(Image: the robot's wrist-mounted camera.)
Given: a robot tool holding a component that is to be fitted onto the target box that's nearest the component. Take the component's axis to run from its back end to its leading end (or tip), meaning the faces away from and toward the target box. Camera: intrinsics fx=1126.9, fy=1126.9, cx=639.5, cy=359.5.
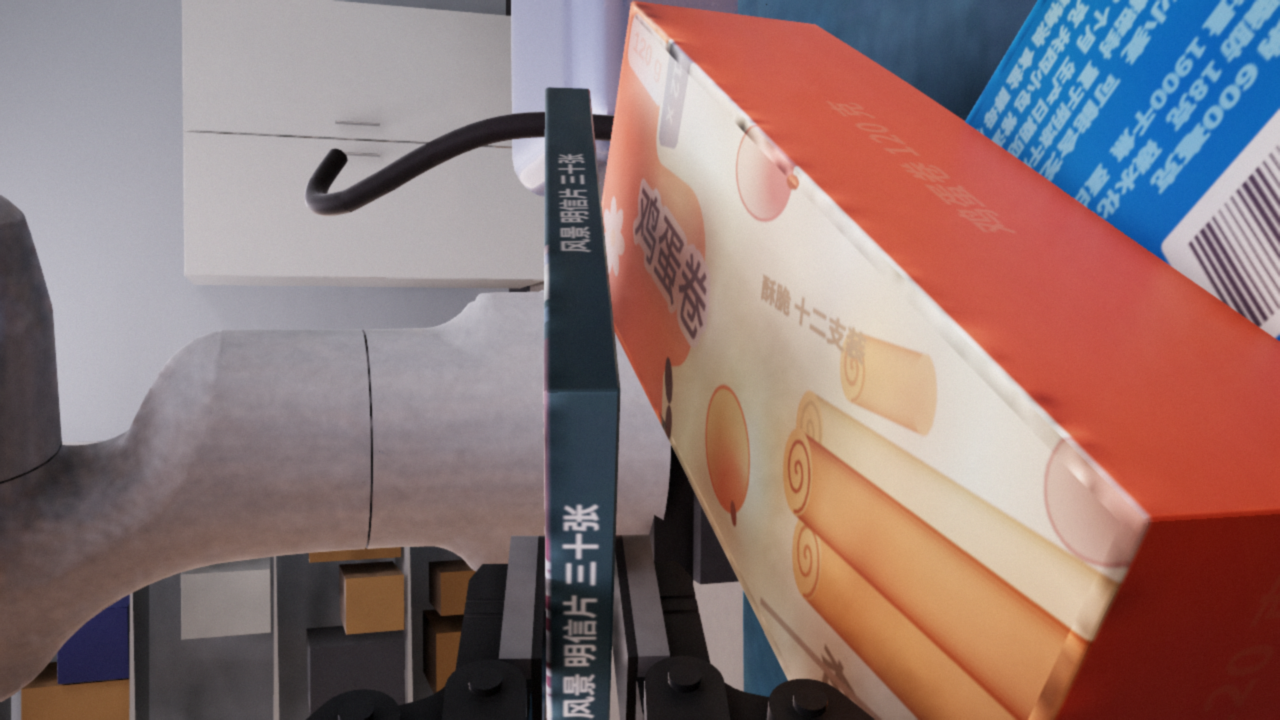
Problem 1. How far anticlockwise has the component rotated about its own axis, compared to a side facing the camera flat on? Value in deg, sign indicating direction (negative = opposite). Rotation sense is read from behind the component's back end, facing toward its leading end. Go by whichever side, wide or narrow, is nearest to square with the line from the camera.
-33
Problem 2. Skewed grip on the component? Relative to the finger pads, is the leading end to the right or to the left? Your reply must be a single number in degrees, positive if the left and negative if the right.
-90
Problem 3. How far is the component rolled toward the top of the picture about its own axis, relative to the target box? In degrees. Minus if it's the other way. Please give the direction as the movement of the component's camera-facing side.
0
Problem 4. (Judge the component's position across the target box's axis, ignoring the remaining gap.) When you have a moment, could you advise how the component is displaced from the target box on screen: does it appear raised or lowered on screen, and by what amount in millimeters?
Lowered, 10 mm
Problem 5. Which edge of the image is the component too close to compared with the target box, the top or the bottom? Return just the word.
bottom
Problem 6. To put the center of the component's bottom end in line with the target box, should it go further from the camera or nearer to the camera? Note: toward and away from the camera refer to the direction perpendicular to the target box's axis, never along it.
Nearer
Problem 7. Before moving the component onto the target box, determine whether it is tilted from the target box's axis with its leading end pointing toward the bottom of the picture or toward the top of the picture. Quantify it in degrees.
0 deg
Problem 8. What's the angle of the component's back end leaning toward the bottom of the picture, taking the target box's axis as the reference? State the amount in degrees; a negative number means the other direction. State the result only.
0
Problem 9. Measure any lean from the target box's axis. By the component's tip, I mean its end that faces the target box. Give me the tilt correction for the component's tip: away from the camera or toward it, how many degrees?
Away from the camera, 14°
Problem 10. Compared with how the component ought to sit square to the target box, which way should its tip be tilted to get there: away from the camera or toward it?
Away from the camera
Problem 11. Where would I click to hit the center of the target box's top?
[736, 345]
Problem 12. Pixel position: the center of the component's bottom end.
[597, 391]
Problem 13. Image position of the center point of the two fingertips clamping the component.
[579, 599]
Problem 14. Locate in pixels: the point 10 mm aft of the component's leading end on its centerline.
[554, 391]
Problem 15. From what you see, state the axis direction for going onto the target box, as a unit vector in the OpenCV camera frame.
[0.95, -0.01, 0.31]
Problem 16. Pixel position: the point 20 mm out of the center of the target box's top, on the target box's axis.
[647, 346]
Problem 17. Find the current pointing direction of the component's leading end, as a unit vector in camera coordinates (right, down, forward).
[1.00, -0.01, 0.08]
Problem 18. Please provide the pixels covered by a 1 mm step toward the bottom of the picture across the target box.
4.7
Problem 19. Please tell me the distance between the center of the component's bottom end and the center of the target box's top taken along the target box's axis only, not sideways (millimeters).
23 mm
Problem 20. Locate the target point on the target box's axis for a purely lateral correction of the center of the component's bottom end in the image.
[635, 346]
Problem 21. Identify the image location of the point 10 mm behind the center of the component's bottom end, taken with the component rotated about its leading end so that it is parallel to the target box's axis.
[555, 392]
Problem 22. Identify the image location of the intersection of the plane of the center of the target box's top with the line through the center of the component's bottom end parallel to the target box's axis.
[688, 389]
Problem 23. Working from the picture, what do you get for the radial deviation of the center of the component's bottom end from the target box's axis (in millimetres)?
31 mm
